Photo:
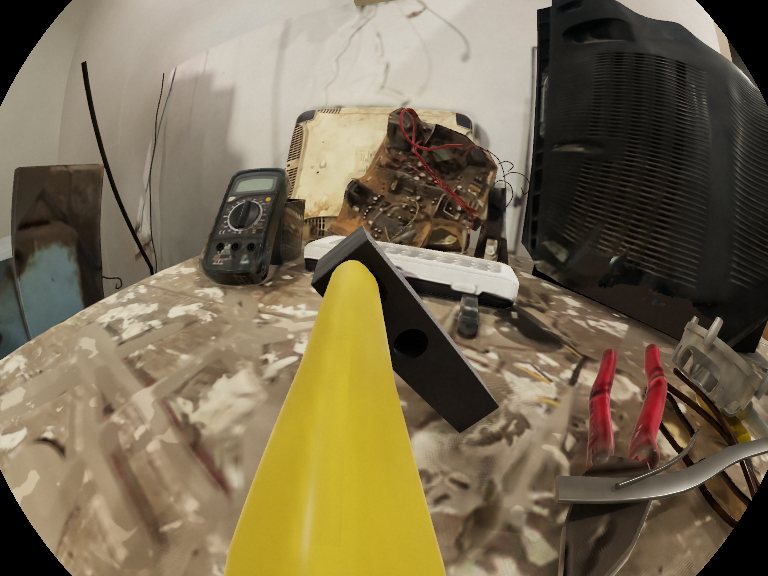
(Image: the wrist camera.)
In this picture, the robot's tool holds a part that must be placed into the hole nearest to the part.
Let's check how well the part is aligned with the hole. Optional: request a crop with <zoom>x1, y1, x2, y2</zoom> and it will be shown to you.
<zoom>220, 210, 460, 450</zoom>
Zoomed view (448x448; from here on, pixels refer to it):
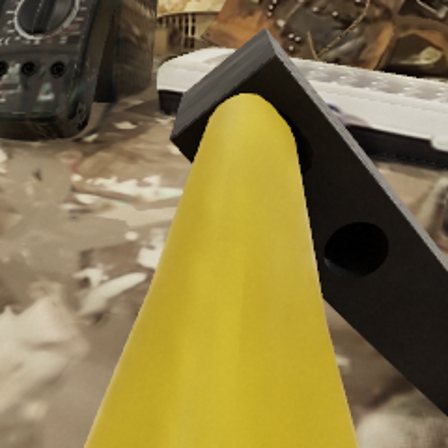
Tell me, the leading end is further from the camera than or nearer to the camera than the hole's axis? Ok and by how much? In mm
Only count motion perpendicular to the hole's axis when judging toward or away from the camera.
nearer, 5 mm
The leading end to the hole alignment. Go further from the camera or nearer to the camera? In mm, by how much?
further, 5 mm
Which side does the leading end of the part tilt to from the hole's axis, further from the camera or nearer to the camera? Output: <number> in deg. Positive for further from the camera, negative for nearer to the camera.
0
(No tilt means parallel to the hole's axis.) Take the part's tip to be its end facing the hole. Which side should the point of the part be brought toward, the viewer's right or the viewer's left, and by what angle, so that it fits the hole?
The viewer's left, 4°
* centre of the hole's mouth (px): [268, 150]
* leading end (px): [252, 131]
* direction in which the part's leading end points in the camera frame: [-0.06, -0.38, 0.92]
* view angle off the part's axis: 21 degrees
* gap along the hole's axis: 3 mm
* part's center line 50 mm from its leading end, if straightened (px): [276, 317]
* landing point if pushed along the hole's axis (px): [251, 126]
